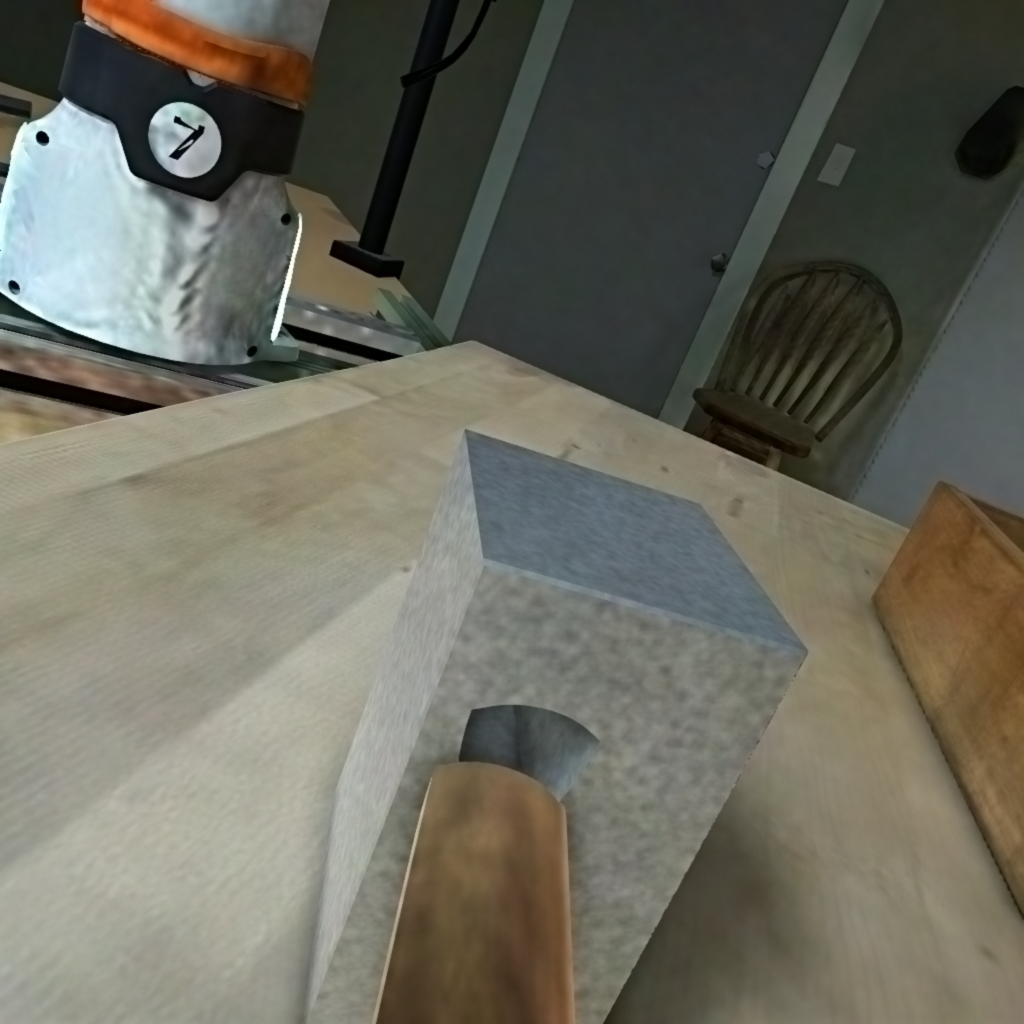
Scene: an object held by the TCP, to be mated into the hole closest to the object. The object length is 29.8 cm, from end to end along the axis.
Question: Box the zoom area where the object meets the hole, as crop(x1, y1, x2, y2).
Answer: crop(340, 534, 830, 1024)
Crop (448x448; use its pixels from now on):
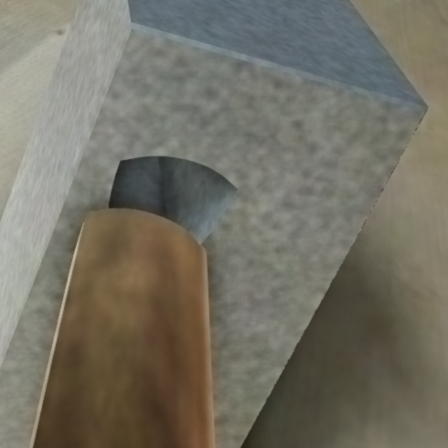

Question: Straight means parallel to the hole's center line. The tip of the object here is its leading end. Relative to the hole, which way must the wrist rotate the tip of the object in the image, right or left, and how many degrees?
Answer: Left, 8 degrees

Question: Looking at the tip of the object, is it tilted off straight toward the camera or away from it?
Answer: Away

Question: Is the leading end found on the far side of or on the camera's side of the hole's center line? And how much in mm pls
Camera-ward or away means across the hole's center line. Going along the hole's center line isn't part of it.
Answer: 3.8 mm to the camera's side
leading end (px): (131, 261)
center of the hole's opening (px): (164, 210)
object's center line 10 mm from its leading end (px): (123, 337)
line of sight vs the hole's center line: 39°
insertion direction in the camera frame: [-0.09, -0.39, 0.91]
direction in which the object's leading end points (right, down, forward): [0.05, -0.37, 0.93]
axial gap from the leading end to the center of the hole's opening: 11.8 mm
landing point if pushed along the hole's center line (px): (124, 189)
